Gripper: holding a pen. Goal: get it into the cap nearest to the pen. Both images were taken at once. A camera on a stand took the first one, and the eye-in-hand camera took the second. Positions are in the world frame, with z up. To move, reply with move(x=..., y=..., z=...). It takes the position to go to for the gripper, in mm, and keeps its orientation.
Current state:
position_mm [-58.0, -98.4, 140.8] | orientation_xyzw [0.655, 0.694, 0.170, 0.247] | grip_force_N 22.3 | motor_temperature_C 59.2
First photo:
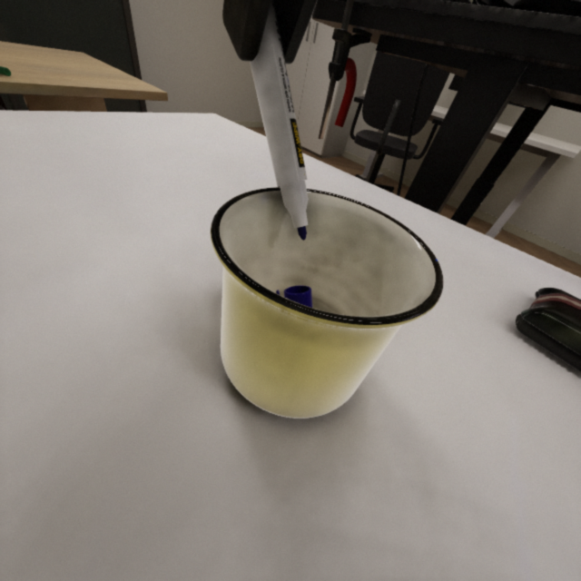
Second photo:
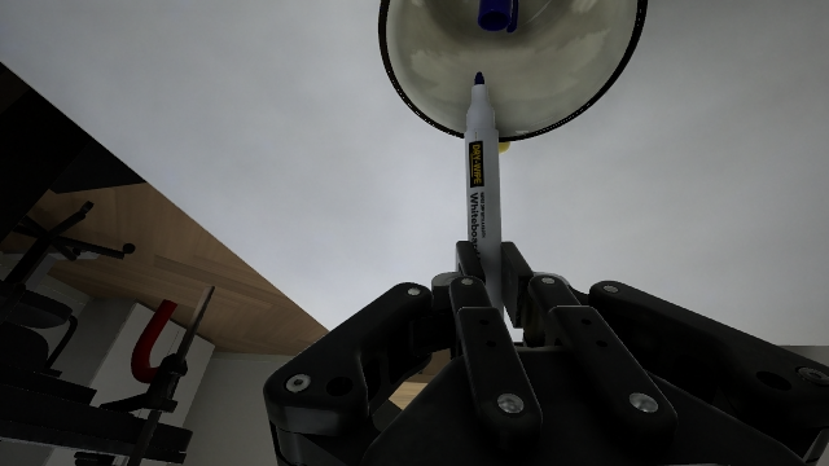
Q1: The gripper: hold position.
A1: move(x=-58.0, y=-98.4, z=140.8)
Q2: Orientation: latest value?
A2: [0.655, 0.694, 0.170, 0.247]
